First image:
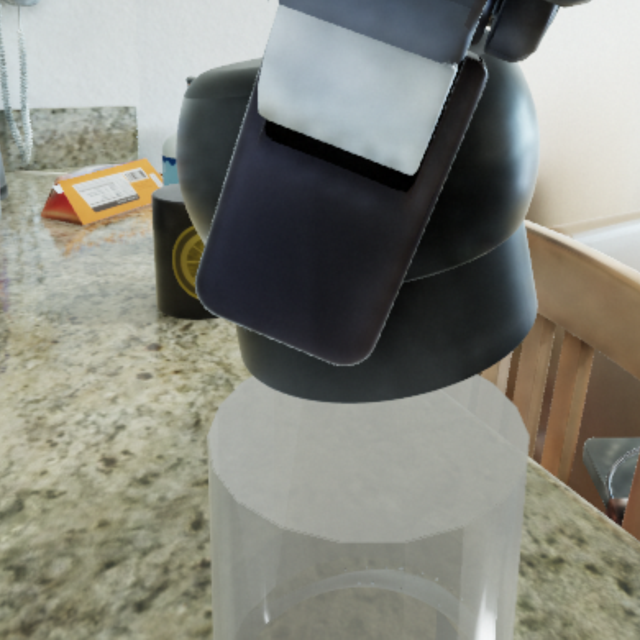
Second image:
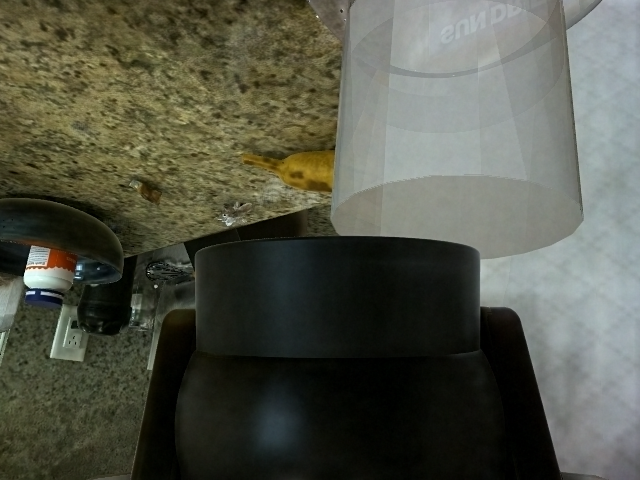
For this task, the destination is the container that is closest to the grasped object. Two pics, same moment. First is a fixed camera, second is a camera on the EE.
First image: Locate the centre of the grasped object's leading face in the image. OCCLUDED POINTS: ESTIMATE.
(387,313)
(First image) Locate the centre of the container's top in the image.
(370,420)
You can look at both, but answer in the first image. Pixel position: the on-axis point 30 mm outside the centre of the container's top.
(376,203)
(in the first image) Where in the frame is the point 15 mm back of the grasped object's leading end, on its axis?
(373,227)
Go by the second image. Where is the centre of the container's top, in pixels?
(449,227)
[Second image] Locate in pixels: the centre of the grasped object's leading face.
(336,256)
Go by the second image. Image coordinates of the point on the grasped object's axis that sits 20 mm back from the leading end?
(337,374)
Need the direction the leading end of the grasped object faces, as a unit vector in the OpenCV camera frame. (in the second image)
[0.00, -0.99, 0.15]
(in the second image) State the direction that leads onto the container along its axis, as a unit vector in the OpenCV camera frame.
[0.08, -0.95, 0.31]
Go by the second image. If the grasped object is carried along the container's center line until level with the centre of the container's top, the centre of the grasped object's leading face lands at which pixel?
(338,220)
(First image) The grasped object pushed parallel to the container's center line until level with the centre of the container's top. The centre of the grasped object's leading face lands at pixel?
(386,350)
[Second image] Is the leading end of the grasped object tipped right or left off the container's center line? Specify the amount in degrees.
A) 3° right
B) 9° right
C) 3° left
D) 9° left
C
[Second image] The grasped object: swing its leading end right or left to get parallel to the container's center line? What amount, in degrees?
3° right
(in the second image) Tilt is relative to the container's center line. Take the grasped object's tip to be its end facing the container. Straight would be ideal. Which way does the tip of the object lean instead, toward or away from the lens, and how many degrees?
Toward the lens, 10°
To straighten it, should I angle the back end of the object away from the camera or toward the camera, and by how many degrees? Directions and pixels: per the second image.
Toward the camera, 10 degrees
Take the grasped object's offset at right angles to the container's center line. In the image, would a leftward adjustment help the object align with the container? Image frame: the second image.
No
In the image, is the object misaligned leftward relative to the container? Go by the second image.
Yes
